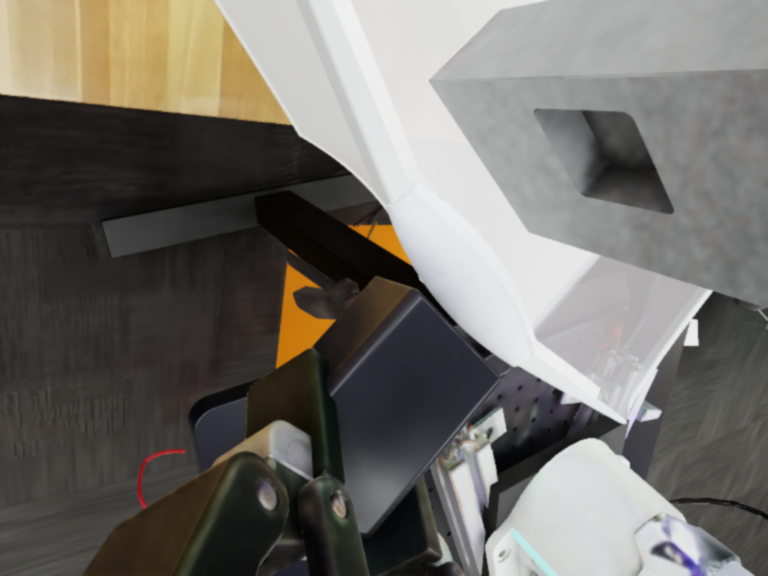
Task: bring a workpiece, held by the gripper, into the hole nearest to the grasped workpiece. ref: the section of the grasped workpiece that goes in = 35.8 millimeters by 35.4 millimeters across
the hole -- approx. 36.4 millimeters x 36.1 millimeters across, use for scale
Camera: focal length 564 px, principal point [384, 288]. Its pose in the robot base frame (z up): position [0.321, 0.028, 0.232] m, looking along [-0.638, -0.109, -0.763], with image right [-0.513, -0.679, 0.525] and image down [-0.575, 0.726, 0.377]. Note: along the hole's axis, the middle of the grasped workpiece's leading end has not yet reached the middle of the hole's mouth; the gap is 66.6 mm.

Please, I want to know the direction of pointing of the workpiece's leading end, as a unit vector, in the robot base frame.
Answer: [-0.02, -1.00, -0.02]
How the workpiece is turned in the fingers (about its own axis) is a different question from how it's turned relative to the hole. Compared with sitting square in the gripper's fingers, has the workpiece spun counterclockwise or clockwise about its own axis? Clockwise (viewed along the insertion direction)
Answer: counterclockwise
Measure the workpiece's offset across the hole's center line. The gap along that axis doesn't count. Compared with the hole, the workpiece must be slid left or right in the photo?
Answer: Right
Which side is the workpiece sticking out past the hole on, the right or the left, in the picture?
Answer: left
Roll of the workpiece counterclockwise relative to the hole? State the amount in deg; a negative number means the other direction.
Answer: 15
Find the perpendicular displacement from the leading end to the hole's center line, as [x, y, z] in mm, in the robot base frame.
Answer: [-0.9, 0.0, 3.6]
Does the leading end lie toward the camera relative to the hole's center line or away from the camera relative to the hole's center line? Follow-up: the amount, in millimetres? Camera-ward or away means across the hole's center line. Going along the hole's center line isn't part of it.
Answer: away, 2 mm
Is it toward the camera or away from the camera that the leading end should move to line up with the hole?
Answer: toward
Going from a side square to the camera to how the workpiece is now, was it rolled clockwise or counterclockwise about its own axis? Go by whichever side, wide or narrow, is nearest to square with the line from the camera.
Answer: clockwise
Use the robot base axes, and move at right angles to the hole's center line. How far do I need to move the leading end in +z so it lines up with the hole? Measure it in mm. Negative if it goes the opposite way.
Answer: 4
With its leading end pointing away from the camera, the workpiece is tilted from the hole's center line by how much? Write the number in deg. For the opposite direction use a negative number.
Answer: 1
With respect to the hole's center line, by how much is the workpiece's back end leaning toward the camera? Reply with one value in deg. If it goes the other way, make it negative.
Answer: 1
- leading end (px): [435, 324]
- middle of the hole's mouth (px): [601, 160]
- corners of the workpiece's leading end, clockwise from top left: [374, 274], [417, 287], [507, 382], [450, 351]
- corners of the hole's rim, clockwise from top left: [530, 108], [630, 111], [676, 215], [579, 195]
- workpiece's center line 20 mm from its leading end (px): [386, 378]
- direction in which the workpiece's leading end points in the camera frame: [0.68, -0.72, 0.13]
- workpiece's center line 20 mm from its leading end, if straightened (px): [386, 378]
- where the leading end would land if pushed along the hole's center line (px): [590, 155]
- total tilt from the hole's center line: 1°
